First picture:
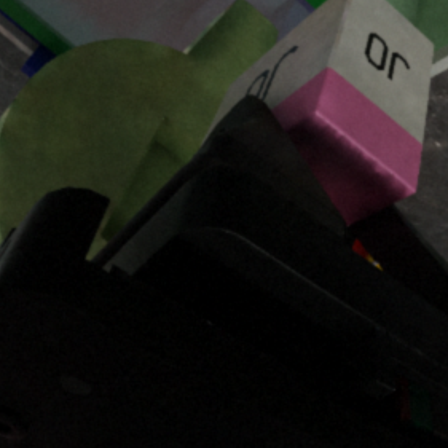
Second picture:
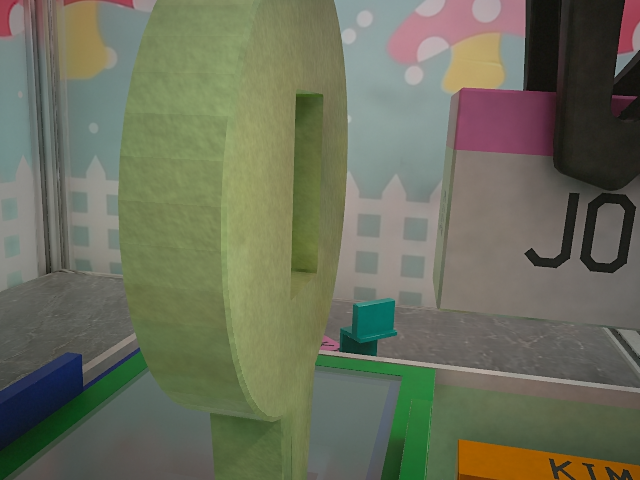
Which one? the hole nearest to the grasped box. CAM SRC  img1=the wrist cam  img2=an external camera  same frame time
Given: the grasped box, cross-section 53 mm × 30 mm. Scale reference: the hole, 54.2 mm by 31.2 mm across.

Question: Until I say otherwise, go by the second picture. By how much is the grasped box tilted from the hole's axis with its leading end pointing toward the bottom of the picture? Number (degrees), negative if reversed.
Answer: -1
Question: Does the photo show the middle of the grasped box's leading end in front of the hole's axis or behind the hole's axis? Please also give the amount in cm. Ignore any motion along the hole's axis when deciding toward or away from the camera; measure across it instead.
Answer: In front, 0.32 cm
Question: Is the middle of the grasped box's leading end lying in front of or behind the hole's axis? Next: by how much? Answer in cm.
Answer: In front, 0.32 cm
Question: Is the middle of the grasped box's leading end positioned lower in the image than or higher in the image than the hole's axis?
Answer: Higher
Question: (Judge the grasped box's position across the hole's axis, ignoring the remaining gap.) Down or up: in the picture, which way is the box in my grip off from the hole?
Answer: up
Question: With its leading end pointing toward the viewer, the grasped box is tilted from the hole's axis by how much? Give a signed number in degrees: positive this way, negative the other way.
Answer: 4
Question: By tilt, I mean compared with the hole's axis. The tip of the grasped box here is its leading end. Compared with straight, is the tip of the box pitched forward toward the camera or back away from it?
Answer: The tip is pitched forward toward the camera.
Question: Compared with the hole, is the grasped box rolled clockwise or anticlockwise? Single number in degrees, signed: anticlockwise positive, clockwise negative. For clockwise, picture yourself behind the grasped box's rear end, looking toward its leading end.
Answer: 0
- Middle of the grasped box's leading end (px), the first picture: [241, 172]
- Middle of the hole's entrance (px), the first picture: [169, 198]
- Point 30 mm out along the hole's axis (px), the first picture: [221, 169]
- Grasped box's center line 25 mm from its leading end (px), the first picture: [293, 136]
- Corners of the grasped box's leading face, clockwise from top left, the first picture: [229, 84], [300, 138], [255, 271], [167, 214]
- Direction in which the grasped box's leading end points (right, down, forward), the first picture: [-0.58, 0.44, 0.69]
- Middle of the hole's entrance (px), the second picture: [307, 192]
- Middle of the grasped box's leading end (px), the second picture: [444, 195]
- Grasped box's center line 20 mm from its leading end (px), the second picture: [523, 202]
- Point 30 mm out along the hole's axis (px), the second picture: [416, 198]
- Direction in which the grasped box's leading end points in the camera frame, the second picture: [-0.99, -0.09, 0.13]
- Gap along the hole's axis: 3.71 cm
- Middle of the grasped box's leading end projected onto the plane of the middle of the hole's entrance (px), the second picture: [305, 187]
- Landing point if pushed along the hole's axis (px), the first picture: [175, 207]
